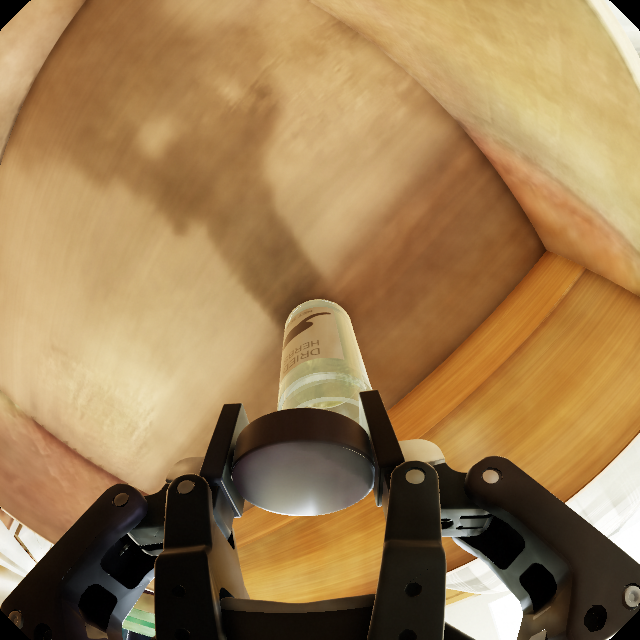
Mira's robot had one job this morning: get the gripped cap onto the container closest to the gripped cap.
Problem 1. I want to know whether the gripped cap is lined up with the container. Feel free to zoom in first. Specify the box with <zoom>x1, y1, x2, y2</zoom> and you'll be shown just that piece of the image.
<zoom>160, 230, 470, 540</zoom>
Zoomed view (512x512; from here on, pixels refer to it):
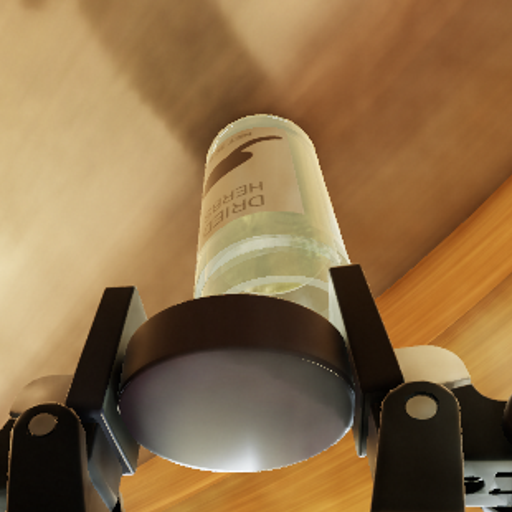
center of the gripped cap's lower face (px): x=237, y=372
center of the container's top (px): x=279, y=335
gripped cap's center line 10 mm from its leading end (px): x=238, y=413
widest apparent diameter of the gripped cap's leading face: 225 px
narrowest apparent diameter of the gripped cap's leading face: 135 px
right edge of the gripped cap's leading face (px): x=348, y=362
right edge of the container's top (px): x=359, y=326
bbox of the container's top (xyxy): [198, 275, 359, 381]
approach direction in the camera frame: [-0.06, -0.45, 0.89]
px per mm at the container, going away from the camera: 2.7
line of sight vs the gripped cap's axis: 53°
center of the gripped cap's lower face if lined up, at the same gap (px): x=287, y=398

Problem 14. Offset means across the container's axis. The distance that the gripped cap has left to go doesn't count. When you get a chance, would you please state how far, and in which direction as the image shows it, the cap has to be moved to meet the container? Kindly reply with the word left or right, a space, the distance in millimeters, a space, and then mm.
right 9.7 mm

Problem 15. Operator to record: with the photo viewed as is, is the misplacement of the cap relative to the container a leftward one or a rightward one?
Leftward

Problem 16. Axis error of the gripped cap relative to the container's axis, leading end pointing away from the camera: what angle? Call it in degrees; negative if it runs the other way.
0

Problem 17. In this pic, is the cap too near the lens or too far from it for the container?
Too near

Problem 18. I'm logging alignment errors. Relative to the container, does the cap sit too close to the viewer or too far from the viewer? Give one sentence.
It sits too close to the viewer.
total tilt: 0°
